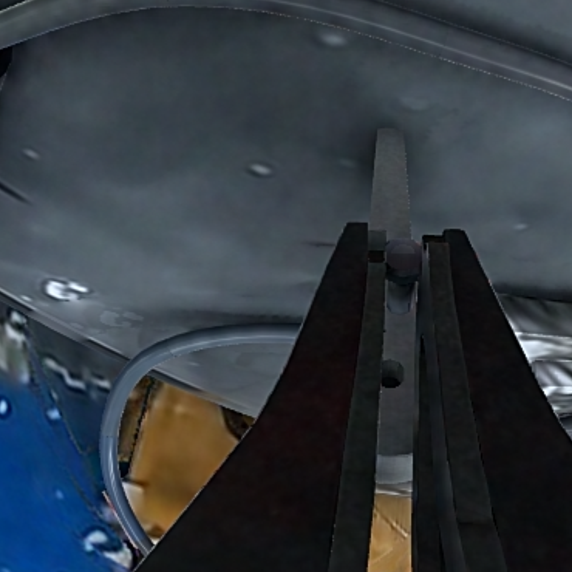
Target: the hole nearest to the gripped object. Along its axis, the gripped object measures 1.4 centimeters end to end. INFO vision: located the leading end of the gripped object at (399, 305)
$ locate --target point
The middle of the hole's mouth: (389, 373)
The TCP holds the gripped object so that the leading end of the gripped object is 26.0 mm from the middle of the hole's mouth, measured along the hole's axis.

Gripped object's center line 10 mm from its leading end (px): (402, 266)
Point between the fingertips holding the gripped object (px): (401, 252)
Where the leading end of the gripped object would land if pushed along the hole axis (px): (393, 373)
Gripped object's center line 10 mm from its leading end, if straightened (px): (402, 270)
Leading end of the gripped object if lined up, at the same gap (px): (394, 306)
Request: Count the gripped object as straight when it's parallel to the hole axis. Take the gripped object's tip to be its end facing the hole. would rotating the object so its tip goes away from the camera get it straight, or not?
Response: yes
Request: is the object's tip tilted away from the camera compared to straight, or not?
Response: no
